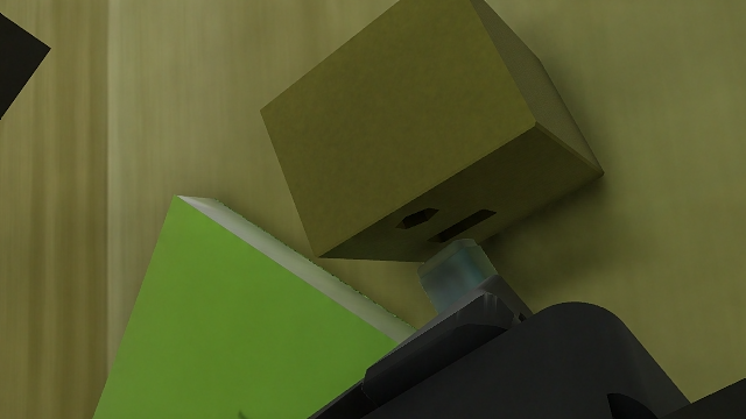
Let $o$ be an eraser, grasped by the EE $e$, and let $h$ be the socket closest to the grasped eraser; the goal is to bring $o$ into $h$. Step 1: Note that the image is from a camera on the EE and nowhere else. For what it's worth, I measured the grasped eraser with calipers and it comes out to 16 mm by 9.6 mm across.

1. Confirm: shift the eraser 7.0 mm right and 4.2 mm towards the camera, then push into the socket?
Not yet. Tilt the eraser's tail end 7° left, pivoting on its leading end. Twist it 6° clockwise, as seen from its tail end. Then make that move, and slide it straight in.

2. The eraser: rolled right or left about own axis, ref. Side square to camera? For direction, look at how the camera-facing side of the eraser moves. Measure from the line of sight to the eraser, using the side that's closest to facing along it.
left
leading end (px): (443, 253)
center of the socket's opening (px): (461, 226)
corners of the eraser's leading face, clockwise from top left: (413, 270), (456, 238), (473, 236), (430, 267)
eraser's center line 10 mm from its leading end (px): (463, 287)
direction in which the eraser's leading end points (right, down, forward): [-0.48, -0.82, 0.32]
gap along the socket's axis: 3.4 mm
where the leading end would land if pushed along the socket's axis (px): (438, 241)
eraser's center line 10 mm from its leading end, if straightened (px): (459, 289)
